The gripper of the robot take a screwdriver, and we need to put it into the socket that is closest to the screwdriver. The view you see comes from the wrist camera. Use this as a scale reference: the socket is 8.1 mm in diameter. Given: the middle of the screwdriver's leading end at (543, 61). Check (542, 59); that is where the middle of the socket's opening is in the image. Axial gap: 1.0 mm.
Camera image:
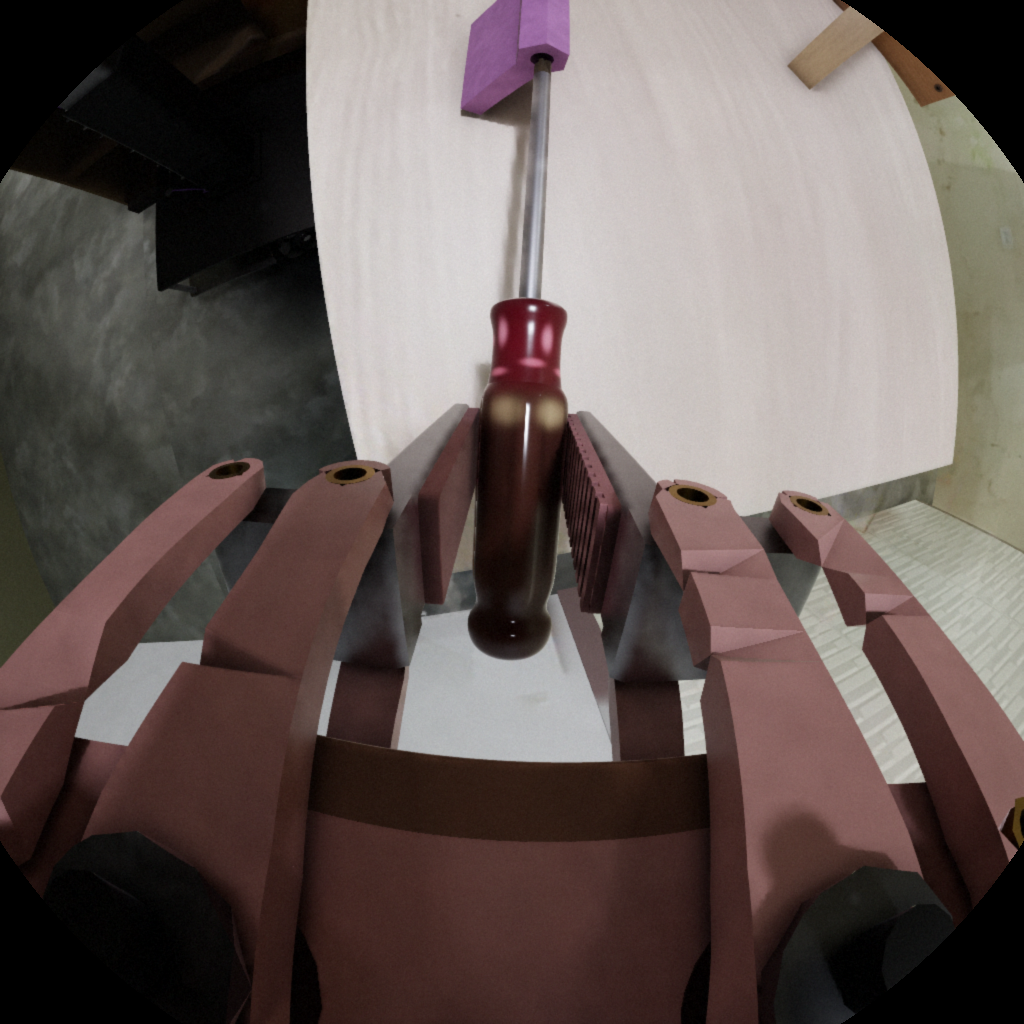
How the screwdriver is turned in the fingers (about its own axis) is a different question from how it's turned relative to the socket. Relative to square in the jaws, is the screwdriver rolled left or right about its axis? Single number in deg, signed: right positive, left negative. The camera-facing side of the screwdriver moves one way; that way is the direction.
24

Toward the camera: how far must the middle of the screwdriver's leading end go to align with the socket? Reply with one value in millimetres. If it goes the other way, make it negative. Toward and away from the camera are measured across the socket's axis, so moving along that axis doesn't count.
0.1

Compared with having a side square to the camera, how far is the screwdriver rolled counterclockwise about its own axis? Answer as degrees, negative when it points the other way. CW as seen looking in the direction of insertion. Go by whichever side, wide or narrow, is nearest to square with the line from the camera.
-25

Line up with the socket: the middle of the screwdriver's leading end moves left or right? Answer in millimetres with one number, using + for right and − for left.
-0.4

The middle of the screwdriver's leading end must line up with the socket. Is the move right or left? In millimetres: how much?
Left, 0.4 mm

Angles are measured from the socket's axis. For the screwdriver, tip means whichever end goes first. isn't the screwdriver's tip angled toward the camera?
no

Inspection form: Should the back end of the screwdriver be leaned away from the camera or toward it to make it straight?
The back end should be leaned 10° away from the camera.

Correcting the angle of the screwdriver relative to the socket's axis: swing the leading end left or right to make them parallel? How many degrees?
0°
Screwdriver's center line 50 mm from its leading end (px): (538, 154)
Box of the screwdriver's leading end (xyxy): [533, 55, 552, 67]
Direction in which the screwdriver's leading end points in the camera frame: [0.06, -0.99, -0.16]
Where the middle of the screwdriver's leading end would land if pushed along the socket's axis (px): (543, 59)
